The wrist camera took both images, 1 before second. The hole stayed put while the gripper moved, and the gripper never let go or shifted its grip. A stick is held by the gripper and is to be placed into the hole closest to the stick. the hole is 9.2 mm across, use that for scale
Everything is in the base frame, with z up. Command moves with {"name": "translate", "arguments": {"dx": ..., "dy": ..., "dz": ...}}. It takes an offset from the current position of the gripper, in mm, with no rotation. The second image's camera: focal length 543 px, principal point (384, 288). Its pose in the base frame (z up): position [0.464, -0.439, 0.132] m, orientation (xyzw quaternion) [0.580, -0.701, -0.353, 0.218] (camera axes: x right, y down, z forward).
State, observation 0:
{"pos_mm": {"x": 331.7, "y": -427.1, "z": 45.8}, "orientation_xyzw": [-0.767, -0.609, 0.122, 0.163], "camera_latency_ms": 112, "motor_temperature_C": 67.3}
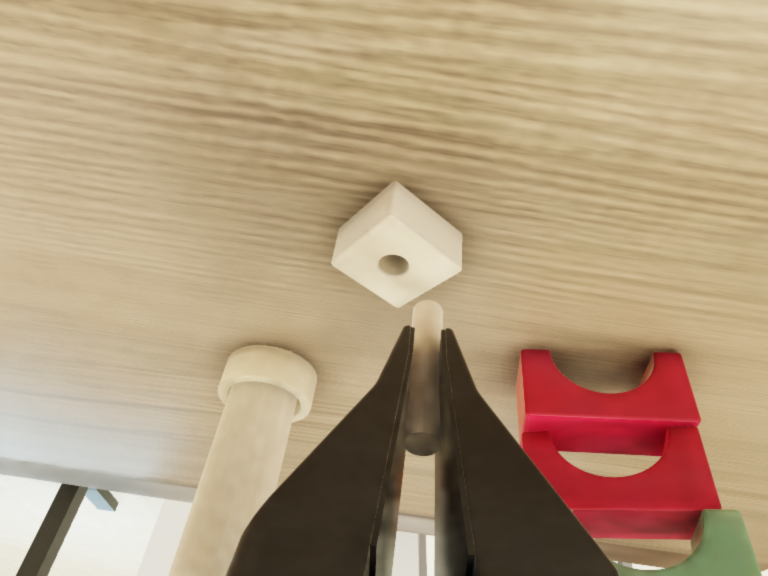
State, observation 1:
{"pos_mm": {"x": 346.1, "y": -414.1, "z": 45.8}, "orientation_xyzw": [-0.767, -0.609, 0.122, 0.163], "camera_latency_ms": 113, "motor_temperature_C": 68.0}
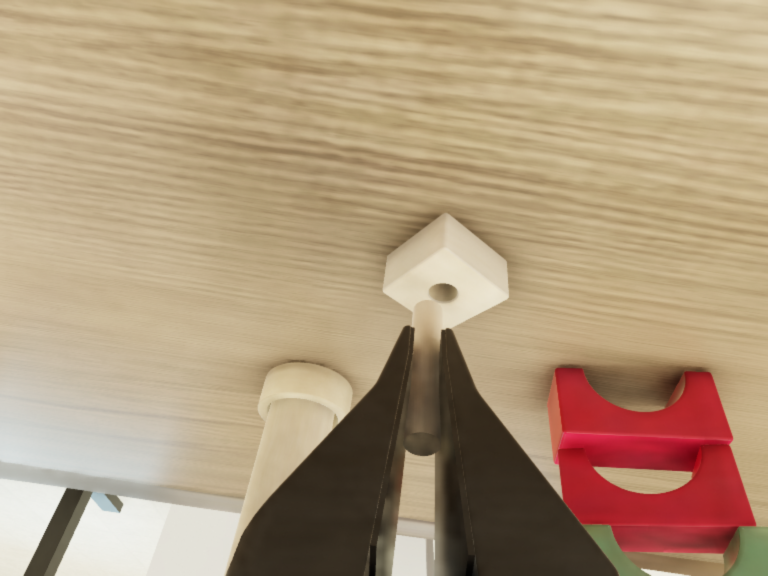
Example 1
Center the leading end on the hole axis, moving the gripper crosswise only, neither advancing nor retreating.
{"name": "translate", "arguments": {"dx": -4.3, "dy": -3.7, "dz": 0.0}}
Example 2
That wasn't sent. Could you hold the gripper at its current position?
{"name": "translate", "arguments": {"dx": 0.0, "dy": 0.0, "dz": 0.0}}
